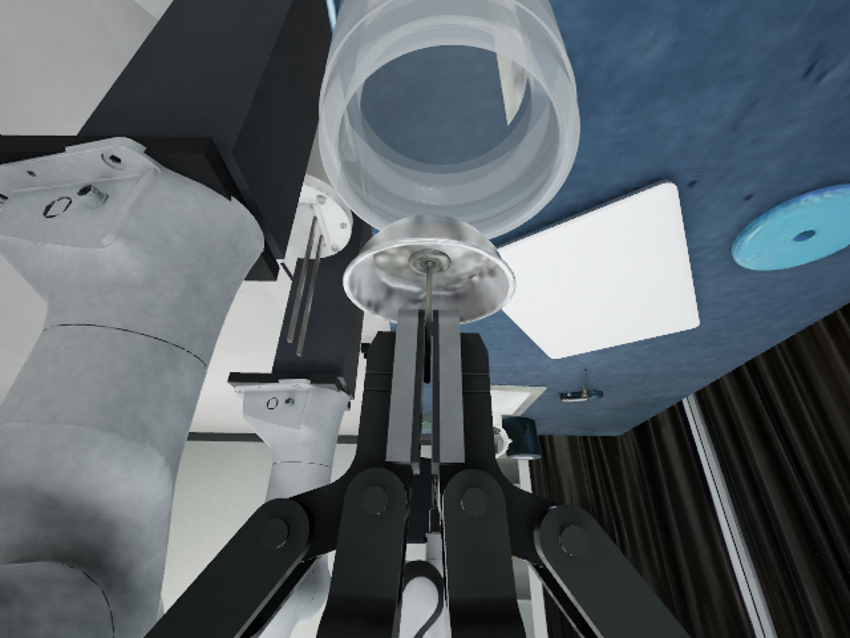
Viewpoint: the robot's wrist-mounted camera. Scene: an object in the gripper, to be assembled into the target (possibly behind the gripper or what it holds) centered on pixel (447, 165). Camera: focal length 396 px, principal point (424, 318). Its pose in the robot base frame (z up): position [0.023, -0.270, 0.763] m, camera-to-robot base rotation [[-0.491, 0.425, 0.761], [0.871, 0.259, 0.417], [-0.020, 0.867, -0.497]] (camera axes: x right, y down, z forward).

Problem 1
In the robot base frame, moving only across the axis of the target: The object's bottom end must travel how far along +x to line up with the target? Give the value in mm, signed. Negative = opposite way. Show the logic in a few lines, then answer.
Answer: Move right ≈ 4.4 mm, along [-0.51, 0.86, 0.00]
Move farther from the camera ≈ -25.2 mm, along [0.86, 0.51, 0.00]
x: 4.4 × -0.51 + -25.2 × 0.86 = -23.9 mm
So: -23.9
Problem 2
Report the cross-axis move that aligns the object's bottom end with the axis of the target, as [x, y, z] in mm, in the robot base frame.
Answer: [-23.9, -9.1, 0.0]
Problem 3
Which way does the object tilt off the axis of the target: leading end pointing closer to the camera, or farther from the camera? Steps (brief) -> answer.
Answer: Leading end at (430, 248)
30 mm back along its center line: (427, 342)
If it were straight, that would be at (428, 339)
The difference has a component of 3.6 px farther from the camera
At about 1.74 px/mm, that's 3.6 / 1.74 = 2.1 mm
Its tail end leans asin(2.1 / 30) = 4° that way, so its leading end points closer to the camera
So: closer
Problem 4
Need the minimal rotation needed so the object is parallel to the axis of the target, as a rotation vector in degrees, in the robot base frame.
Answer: [2, -4, 0]
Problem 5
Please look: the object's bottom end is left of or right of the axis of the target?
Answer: left
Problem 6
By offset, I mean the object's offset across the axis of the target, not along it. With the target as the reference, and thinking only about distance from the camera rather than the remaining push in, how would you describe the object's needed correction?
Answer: Closer to the camera
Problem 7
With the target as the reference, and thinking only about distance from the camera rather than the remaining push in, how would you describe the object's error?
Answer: Further from the camera than the target
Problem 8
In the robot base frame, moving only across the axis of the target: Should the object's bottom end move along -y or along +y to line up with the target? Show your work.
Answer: Move right ≈ 4.4 mm, along [-0.51, 0.86, 0.00]
Move farther from the camera ≈ -25.2 mm, along [0.86, 0.51, 0.00]
y: 4.4 × 0.86 + -25.2 × 0.51 = -9.1 mm
So: -y
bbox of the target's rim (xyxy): [336, 46, 560, 238]
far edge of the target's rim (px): (444, 239)
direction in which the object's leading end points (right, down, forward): [0.02, -0.90, 0.44]
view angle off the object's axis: 54°
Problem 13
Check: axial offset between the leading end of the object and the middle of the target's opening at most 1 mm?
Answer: no
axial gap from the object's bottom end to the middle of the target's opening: 5.0 mm
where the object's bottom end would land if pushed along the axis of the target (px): (430, 235)
